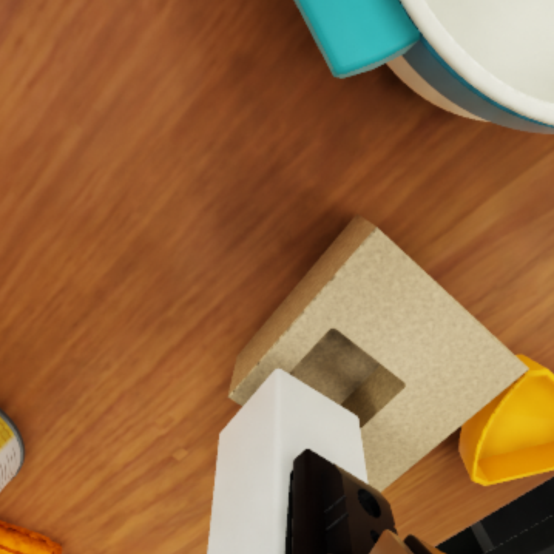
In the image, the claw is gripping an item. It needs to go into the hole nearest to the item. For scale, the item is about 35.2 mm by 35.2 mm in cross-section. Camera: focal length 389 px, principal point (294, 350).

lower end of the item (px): (288, 425)
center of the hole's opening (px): (336, 392)
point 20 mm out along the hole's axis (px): (344, 424)
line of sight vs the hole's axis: 33°
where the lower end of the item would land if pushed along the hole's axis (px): (288, 405)
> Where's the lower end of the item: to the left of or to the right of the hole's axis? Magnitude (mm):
18.4 mm left
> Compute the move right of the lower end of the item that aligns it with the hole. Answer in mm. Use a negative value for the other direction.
18.4
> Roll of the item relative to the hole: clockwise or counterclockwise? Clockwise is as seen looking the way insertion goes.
counterclockwise
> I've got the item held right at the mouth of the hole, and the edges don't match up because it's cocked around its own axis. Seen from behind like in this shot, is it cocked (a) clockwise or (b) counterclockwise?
b
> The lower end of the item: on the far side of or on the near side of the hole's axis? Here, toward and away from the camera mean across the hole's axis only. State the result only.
far side
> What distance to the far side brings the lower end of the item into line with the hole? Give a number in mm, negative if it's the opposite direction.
-3.2
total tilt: 4°
